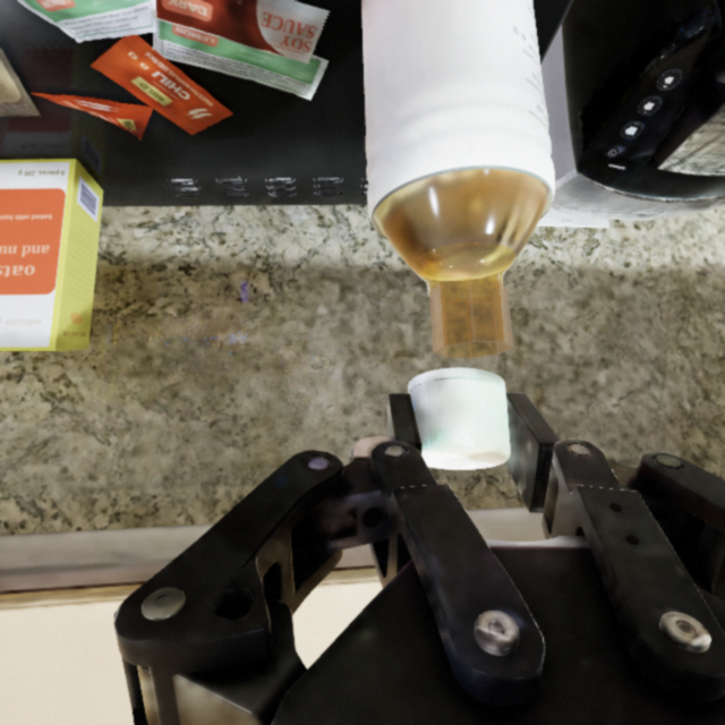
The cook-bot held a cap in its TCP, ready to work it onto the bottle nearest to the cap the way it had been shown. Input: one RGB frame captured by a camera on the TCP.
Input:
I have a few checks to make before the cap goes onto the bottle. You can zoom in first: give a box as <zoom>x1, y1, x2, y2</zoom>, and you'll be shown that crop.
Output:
<zoom>360, 320, 540, 500</zoom>
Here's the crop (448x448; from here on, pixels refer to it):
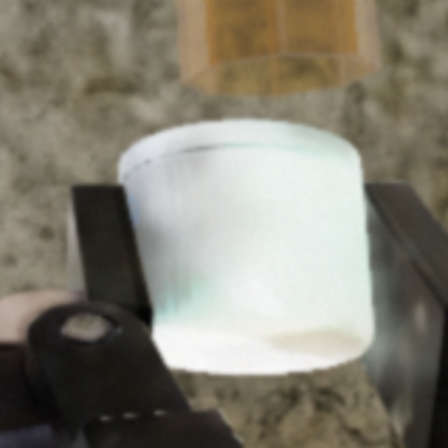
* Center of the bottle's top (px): x=279, y=77
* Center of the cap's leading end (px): x=237, y=166
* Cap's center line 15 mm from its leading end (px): x=239, y=274
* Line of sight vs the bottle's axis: 77.5 degrees
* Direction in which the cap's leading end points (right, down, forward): [0.05, -0.91, 0.42]
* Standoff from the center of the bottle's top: 12.4 mm
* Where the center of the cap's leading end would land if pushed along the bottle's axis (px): x=229, y=75

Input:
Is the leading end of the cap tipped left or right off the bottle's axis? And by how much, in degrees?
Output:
2.5 degrees right

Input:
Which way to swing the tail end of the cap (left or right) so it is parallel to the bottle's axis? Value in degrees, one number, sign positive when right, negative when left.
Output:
+2.5

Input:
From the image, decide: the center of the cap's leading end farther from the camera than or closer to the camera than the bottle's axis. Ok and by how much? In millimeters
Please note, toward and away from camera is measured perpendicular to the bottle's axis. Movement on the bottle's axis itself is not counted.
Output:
3.8 mm closer

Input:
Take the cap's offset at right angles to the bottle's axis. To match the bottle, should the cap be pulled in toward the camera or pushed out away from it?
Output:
Pushed out

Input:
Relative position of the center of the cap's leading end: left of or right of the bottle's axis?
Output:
Left

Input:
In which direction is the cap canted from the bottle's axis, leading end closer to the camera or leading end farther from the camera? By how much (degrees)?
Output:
13.8 degrees farther
